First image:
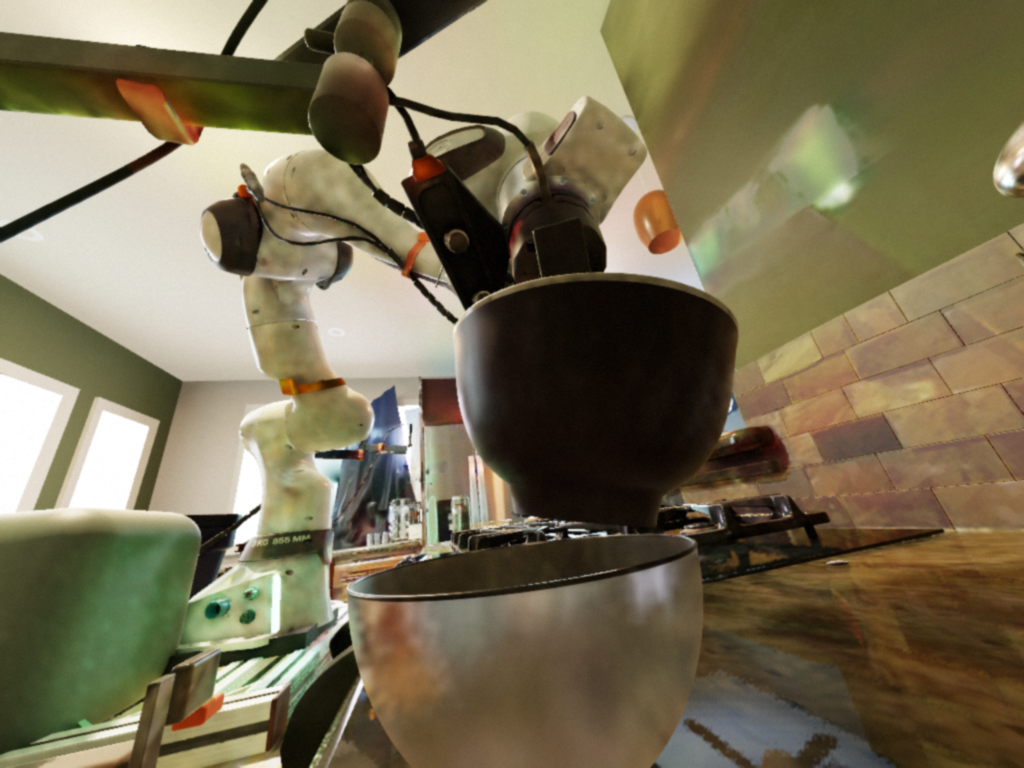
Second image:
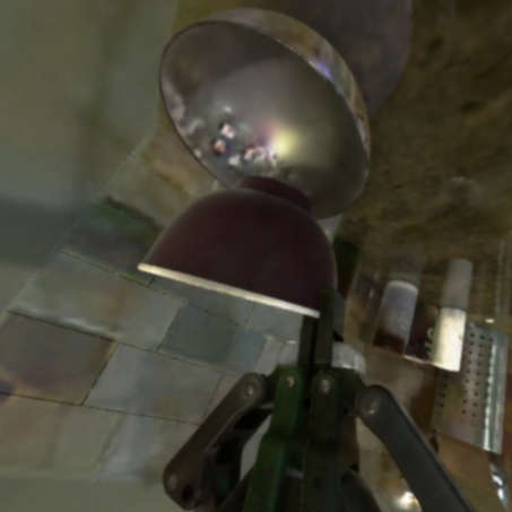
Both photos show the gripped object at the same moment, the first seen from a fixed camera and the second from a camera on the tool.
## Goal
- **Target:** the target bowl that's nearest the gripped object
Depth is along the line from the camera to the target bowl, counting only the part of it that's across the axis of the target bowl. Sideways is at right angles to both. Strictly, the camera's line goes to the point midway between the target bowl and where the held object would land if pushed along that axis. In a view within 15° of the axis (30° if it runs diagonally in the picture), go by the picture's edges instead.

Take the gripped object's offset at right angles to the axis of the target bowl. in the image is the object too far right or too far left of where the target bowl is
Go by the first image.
too far right
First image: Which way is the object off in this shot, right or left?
It's off to the right.
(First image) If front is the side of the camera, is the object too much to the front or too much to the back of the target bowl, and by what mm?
Too much to the front, 6.2 mm.
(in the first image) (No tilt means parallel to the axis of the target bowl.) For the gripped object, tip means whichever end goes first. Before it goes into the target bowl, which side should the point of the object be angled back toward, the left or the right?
It should be angled back toward the right.
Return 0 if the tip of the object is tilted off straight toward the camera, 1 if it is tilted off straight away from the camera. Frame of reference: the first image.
1
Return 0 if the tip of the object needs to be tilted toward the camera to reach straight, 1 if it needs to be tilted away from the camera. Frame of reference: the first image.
0
